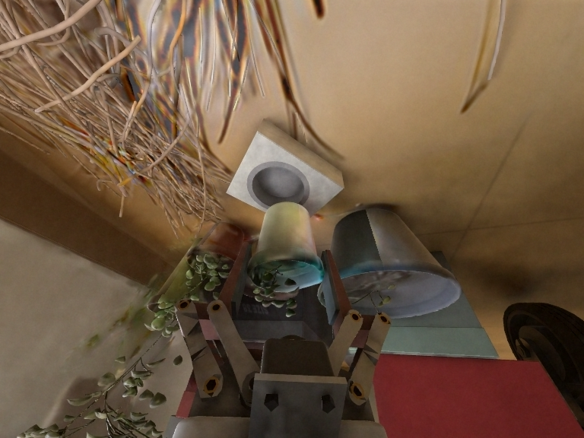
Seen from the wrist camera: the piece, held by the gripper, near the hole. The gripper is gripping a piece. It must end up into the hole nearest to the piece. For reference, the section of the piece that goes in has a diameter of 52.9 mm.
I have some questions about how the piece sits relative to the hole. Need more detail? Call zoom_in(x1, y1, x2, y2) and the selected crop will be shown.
zoom_in(160, 170, 390, 400)
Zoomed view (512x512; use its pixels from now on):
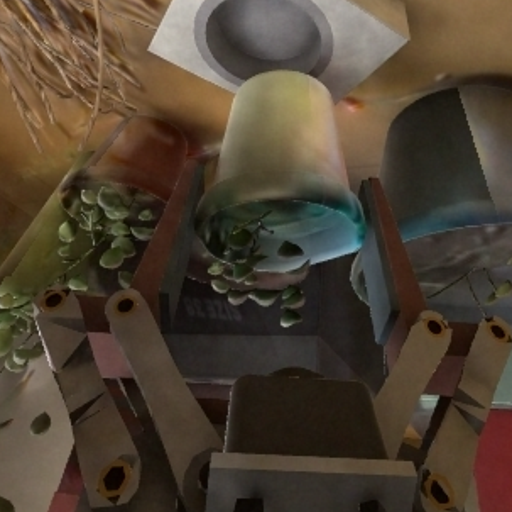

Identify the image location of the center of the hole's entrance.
(263, 43)

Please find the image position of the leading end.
(283, 103)

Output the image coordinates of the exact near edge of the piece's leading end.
(291, 68)

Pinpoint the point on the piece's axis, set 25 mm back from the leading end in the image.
(282, 142)

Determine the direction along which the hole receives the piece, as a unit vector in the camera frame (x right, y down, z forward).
[0.09, -0.74, 0.67]

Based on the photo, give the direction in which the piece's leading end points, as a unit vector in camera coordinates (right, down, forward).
[0.00, -0.74, 0.67]

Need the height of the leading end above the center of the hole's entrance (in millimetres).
15

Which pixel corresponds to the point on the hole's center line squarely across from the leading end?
(258, 64)

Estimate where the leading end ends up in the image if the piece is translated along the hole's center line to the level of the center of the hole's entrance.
(286, 82)

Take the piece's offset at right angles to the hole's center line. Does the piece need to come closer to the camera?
Yes.

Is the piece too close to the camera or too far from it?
Too far

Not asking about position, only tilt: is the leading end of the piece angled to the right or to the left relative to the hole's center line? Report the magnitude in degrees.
5.0 degrees left

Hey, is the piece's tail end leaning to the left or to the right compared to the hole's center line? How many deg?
5.0 degrees right

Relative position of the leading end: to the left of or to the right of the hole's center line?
right

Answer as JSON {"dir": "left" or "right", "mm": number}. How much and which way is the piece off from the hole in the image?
{"dir": "right", "mm": 15}
